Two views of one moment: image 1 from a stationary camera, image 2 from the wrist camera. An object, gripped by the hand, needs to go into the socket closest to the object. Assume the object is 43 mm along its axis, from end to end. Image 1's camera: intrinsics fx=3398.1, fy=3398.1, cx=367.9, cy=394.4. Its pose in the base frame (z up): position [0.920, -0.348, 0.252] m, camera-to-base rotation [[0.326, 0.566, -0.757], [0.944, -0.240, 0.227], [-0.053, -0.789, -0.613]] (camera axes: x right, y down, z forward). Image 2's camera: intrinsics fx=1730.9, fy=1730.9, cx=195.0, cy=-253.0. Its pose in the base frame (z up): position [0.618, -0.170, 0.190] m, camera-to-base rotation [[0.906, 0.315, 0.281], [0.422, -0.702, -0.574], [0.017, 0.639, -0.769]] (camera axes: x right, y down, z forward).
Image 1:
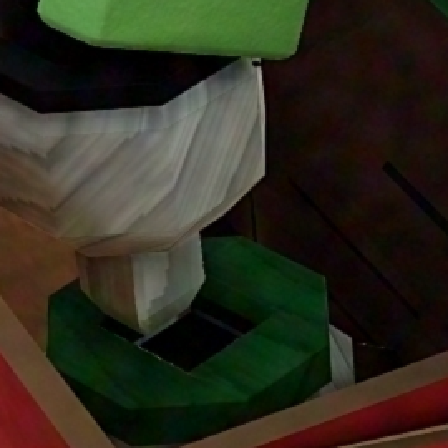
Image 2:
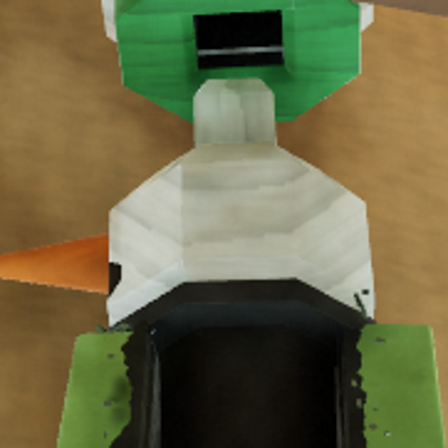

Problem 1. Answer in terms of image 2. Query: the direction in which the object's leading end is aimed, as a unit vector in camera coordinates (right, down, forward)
[-0.01, -0.65, 0.76]

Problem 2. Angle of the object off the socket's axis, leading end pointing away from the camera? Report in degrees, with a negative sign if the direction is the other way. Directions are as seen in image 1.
0

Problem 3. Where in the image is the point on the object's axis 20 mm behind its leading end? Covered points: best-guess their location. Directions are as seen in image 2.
(239, 263)

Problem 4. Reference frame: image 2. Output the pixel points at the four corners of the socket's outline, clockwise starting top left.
(186, 18), (288, 13), (290, 78), (192, 84)

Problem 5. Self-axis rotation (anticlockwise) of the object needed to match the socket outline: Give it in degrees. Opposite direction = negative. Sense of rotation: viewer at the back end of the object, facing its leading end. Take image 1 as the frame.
1

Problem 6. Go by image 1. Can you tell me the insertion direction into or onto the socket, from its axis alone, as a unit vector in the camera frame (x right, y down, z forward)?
[0.05, 0.79, 0.61]

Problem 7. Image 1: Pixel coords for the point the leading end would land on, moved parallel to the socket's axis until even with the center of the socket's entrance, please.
(149, 335)

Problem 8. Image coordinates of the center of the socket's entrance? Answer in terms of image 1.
(186, 318)

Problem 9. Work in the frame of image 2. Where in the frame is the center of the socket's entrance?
(239, 49)

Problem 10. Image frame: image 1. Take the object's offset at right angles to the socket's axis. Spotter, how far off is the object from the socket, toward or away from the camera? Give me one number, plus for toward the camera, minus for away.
+1.9 mm

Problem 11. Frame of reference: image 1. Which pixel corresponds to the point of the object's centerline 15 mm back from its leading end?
(127, 170)

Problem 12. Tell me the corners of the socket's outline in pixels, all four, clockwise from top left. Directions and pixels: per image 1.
(104, 324), (186, 270), (268, 312), (186, 368)

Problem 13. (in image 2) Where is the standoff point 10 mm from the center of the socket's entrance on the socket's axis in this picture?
(243, 127)

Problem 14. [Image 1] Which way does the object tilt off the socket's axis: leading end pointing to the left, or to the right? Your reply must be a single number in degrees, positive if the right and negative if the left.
1

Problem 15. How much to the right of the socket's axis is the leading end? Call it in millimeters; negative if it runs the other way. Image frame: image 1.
-3.4

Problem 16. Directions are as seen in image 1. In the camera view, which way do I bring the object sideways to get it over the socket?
To the right

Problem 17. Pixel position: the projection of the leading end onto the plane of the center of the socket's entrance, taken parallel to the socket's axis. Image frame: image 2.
(232, 73)

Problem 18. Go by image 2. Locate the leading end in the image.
(233, 93)

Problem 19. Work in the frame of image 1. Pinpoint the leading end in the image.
(146, 310)

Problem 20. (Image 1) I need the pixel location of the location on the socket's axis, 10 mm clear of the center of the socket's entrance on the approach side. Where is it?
(176, 226)

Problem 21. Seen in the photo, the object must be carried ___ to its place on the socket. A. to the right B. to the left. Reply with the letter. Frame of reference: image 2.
A

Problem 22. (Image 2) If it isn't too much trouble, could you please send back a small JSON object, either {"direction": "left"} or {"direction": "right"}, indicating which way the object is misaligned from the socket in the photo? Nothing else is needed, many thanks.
{"direction": "left"}

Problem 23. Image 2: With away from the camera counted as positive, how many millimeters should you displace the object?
-3.8 mm

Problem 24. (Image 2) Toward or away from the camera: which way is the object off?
Away from the camera
